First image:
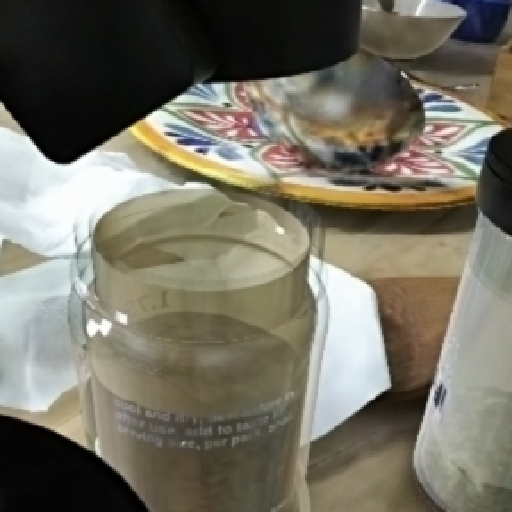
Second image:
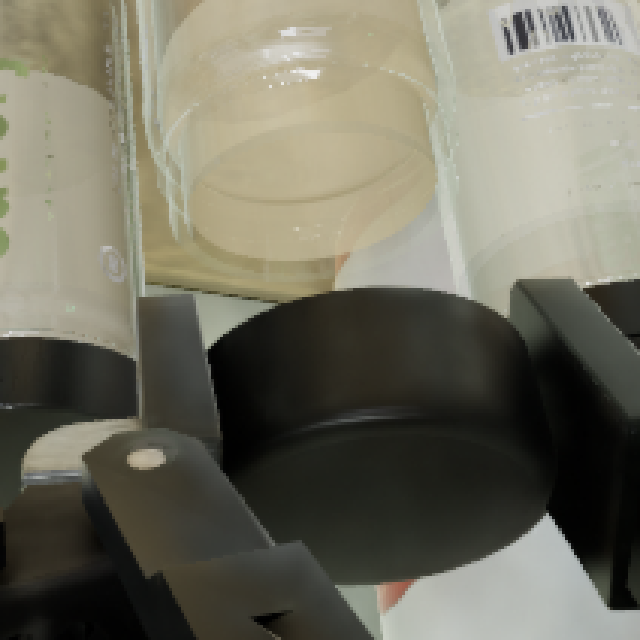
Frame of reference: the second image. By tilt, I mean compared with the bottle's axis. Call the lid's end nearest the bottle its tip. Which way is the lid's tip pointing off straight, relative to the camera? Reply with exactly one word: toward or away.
away

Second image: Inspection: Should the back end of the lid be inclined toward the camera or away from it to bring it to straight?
The back end should be inclined 6° away from the camera.

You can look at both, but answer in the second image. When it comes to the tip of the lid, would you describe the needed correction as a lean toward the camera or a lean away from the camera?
Toward

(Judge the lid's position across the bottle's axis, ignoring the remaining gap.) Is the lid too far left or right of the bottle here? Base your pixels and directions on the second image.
right
